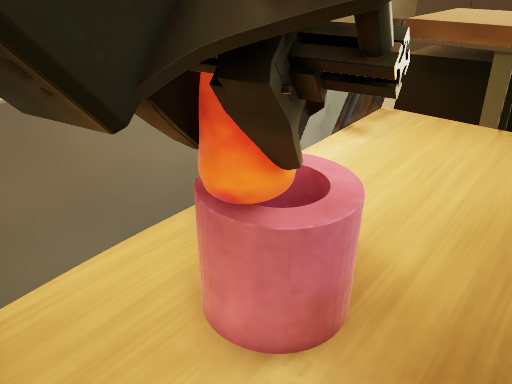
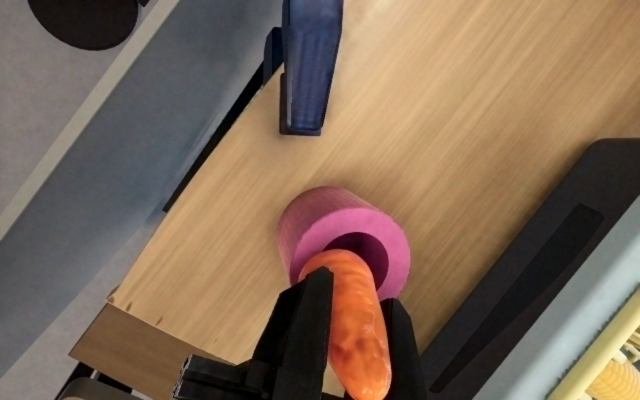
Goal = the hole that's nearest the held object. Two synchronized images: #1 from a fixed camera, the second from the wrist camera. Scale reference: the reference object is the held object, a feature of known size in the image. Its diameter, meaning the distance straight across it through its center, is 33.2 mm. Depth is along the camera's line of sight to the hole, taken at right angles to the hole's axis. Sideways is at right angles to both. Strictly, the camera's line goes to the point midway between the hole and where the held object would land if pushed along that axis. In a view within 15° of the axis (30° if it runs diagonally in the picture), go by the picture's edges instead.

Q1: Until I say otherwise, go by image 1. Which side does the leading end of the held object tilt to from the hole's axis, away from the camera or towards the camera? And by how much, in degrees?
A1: 10° away
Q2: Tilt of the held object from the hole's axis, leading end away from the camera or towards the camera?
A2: Away
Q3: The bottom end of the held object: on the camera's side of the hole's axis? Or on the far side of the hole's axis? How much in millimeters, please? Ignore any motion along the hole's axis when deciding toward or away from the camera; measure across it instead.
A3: 2 mm to the camera's side
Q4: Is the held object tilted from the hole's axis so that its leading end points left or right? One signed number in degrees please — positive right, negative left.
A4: 4
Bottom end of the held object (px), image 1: x=248, y=178
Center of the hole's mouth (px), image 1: x=278, y=182
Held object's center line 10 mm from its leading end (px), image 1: x=246, y=153
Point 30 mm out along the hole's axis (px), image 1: x=281, y=97
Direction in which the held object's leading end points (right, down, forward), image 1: [0.06, 0.79, 0.60]
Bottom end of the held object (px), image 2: x=332, y=277
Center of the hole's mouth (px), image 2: x=352, y=268
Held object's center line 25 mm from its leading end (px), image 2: x=346, y=316
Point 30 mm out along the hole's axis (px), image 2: x=379, y=302
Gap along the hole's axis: 3 mm
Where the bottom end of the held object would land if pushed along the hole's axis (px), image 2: x=331, y=275
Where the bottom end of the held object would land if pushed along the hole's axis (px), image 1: x=248, y=184
